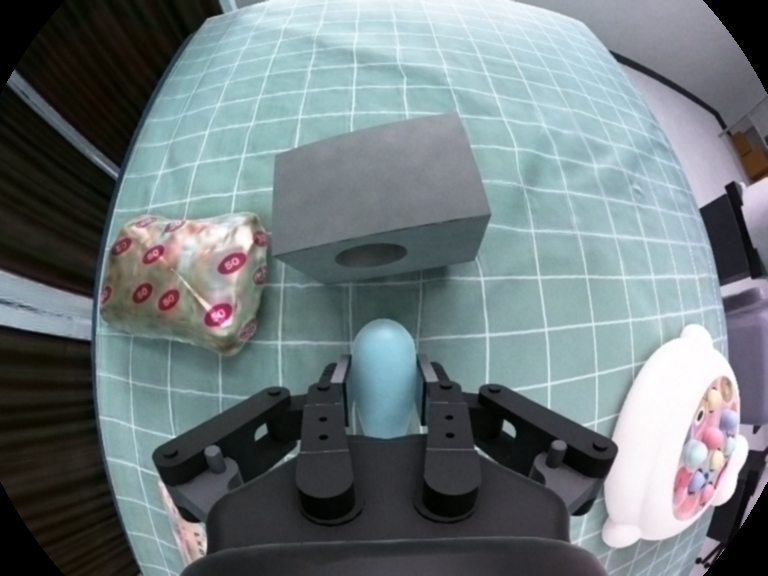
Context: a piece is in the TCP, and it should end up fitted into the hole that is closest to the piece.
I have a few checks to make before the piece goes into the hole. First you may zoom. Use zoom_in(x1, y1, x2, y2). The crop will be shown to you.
zoom_in(230, 180, 540, 490)
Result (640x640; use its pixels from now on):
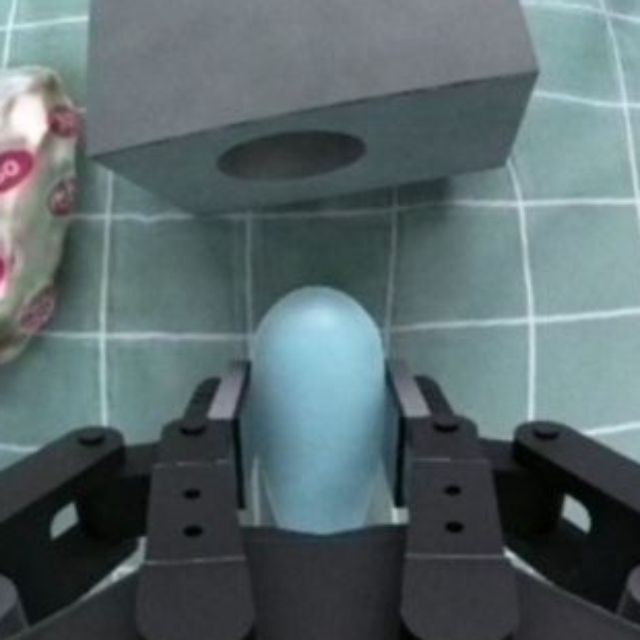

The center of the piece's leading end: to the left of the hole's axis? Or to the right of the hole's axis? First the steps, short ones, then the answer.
Leading end at (315, 286), hole at (291, 158)
Gap along the axis ≈ 31.5 mm
Pushed straight in, it lands at (300, 160)
Its miss has a component of 8.2 px to the right
Scale that way ≈ 4.07 px/mm
Offset = 8.2 / 4.07 = 2.0 mm
Answer: Right

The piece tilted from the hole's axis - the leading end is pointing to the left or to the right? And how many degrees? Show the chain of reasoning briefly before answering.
Leading end at (315, 286)
50 mm back along its center line: (320, 493)
If it were straight, that would be at (342, 494)
The difference has a component of 21.9 px to the left
At about 4.24 px/mm, that's 21.9 / 4.24 = 5.2 mm
Its tail end leans asin(5.2 / 50) = 6° that way, so its leading end points to the right
Answer: 6 deg right
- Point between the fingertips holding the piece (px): (317, 404)
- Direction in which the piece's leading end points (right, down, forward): [-0.02, -0.99, 0.17]
